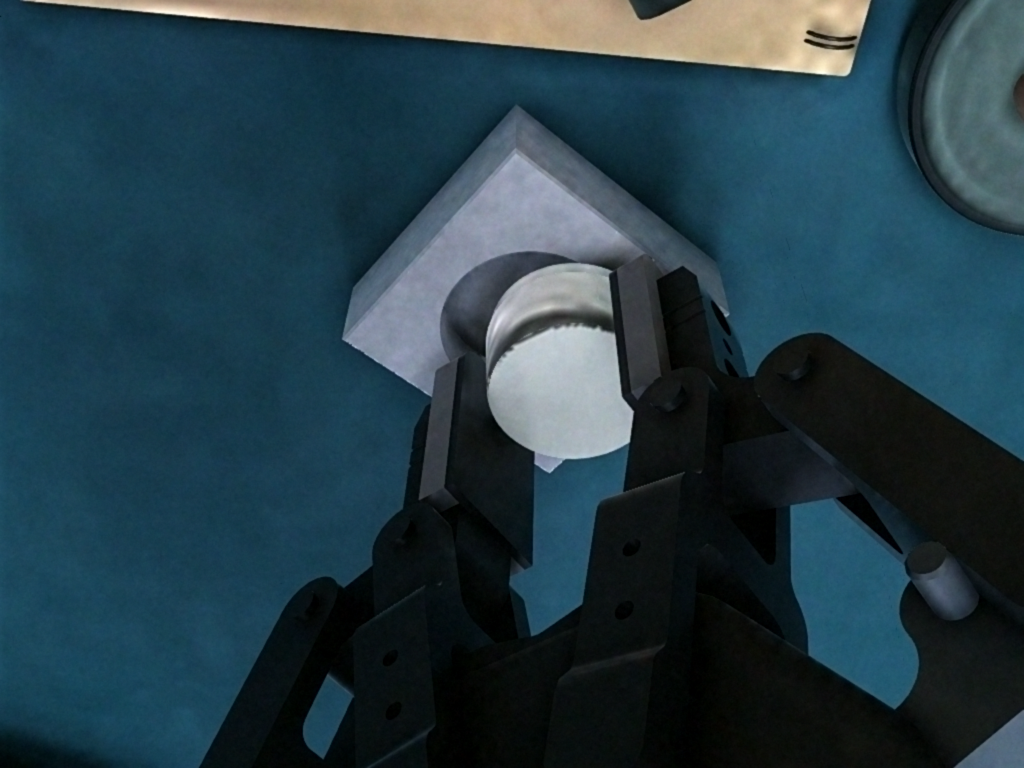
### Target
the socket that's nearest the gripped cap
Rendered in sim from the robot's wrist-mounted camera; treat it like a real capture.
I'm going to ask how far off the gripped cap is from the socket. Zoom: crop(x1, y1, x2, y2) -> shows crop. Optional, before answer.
crop(350, 170, 800, 620)
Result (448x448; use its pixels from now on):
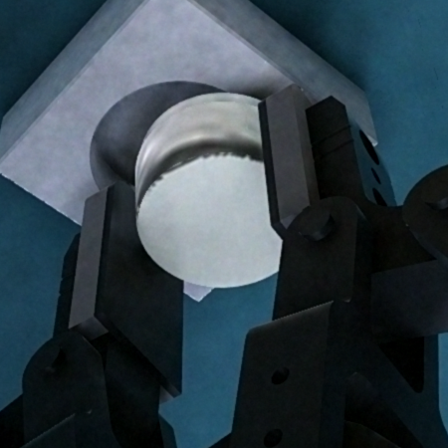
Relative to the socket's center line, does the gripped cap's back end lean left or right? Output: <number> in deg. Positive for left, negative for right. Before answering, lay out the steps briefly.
Leading end at [220, 161]
10 mm back along its center line: [222, 193]
If it were straight, that would be at [222, 193]
The difference has a component of 0.6 px left
At about 5.65 px/mm, that's 0.6 / 5.65 = 0.1 mm
Its back end leans asin(0.1 / 10) = 1° that way, so its leading end points right
=> 1
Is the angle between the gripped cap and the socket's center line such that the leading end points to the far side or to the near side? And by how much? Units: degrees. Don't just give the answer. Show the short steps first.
If it were straight, the gripped cap would be seen about 34° from end-on
It's seen about 35° from end-on
Its back end leans 35 - 34 = 1° to the far side, so its leading end points to the near side
=> Near side, 1 degree
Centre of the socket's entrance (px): [179, 159]
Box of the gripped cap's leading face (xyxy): [140, 91, 302, 225]
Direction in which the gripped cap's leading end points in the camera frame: [0.02, -0.60, 0.80]
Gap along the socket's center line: 1.2 mm
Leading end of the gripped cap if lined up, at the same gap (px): [179, 162]
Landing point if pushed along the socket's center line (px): [220, 157]
